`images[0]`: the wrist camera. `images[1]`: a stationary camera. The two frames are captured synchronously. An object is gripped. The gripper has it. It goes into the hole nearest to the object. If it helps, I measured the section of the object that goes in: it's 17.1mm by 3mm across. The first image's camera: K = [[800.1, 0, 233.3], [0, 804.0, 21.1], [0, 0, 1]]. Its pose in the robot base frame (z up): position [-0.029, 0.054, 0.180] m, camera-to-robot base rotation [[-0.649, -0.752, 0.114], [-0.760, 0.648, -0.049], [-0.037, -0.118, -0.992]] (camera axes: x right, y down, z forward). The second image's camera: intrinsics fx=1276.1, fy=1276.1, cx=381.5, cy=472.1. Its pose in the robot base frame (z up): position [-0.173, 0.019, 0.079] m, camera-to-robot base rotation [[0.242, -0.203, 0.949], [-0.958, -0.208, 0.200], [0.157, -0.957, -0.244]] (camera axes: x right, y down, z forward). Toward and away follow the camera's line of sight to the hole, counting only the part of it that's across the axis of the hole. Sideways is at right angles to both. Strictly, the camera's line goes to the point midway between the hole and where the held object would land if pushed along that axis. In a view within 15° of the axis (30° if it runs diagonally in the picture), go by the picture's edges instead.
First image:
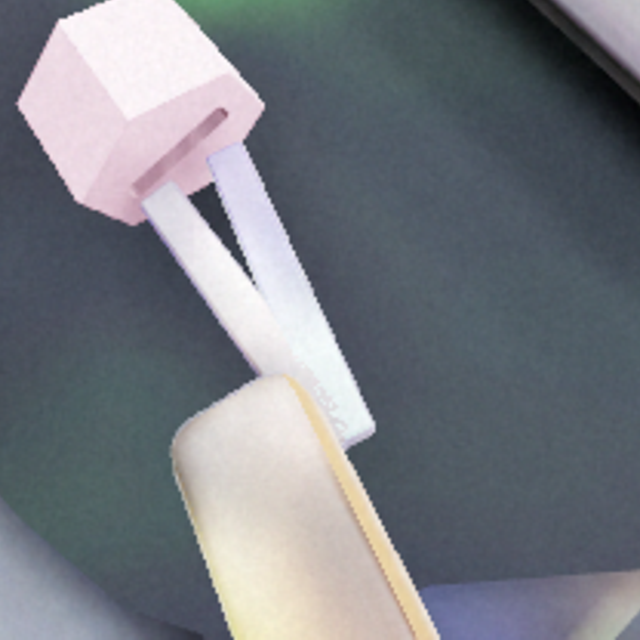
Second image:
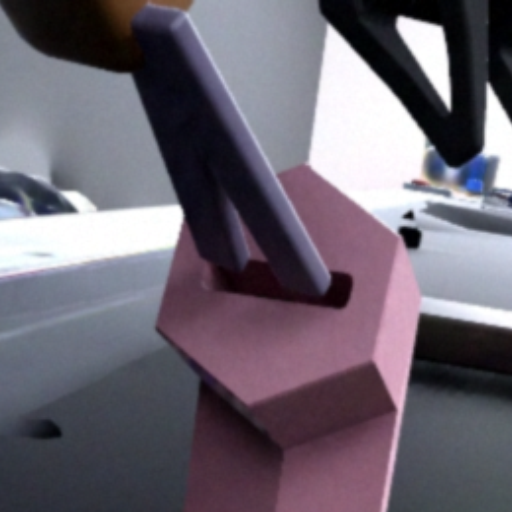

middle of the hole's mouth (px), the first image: (178, 152)
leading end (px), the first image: (190, 170)
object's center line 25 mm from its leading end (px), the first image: (264, 320)
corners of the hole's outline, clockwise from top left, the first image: (123, 191), (220, 104), (231, 114), (137, 198)
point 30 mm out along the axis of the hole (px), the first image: (303, 322)
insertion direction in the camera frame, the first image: [-0.57, -0.62, 0.54]
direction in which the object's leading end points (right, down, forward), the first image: [-0.40, -0.61, 0.68]
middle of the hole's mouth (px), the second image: (276, 281)
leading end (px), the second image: (268, 273)
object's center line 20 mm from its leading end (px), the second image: (211, 166)
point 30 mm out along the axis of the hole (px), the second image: (206, 165)
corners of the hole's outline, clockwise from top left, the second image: (208, 253), (355, 274), (347, 310), (199, 288)
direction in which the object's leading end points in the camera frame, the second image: [0.22, 0.43, 0.88]
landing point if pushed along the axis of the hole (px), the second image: (274, 284)
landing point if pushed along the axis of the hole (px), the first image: (178, 153)

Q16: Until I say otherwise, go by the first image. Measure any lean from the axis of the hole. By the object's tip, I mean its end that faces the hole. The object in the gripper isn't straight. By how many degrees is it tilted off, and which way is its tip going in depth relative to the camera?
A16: 9°, tip away from the camera

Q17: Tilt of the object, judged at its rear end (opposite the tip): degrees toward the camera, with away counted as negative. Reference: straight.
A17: 9°

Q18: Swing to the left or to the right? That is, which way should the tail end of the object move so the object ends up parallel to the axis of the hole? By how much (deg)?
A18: 8° right

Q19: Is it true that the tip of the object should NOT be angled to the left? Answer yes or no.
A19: no

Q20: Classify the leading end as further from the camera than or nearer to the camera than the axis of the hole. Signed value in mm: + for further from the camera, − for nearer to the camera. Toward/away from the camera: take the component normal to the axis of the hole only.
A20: 0.4

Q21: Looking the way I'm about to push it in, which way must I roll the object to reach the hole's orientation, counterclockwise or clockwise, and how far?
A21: Counterclockwise, 11°.

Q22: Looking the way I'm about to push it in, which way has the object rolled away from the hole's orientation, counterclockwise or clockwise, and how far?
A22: Clockwise, 11°.
